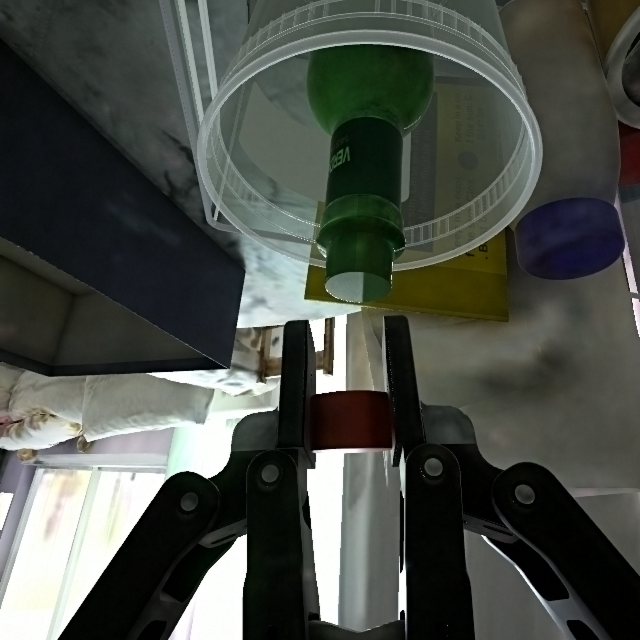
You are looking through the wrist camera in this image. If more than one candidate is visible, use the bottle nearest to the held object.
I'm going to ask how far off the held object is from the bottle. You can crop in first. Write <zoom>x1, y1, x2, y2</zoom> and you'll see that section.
<zoom>180, 190, 460, 470</zoom>
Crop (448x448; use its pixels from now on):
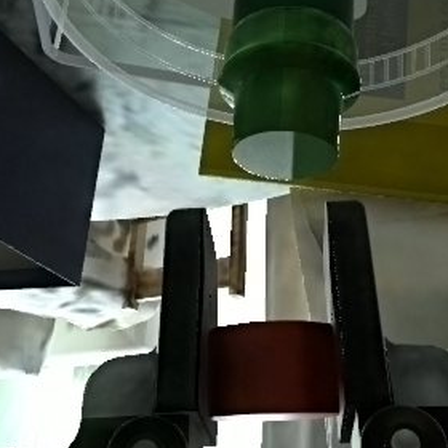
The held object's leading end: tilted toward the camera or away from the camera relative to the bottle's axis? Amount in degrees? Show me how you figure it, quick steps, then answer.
Leading end at (270, 331)
10 mm back along its center line: (273, 390)
If it were straight, that would be at (266, 390)
The difference has a component of 0.8 px away from the camera
At about 0.99 px/mm, that's 0.8 / 0.99 = 0.8 mm
Its rear end leans asin(0.8 / 10) = 5° that way, so its leading end points toward the camera
Answer: toward, 5 deg
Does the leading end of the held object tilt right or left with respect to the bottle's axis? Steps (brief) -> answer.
Leading end at (270, 331)
10 mm back along its center line: (273, 390)
If it were straight, that would be at (266, 390)
The difference has a component of 6.8 px right
At about 5.94 px/mm, that's 6.8 / 5.94 = 1.1 mm
Its rear end leans asin(1.1 / 10) = 6° that way, so its leading end points left
Answer: left
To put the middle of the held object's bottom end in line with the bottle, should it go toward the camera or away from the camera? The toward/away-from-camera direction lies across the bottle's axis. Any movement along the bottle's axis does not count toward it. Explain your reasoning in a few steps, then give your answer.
Leading end at (270, 331), bottle at (284, 157)
Gap along the axis ≈ 33.2 mm
Pushed straight on, it lands at (281, 161)
Its miss has a component of 4.5 px away from the camera
Scale that way ≈ 2.41 px/mm
Offset = 4.5 / 2.41 = 1.9 mm
Answer: toward
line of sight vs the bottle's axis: 63 deg
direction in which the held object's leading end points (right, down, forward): [-0.03, -0.95, 0.32]
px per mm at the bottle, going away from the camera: 2.4
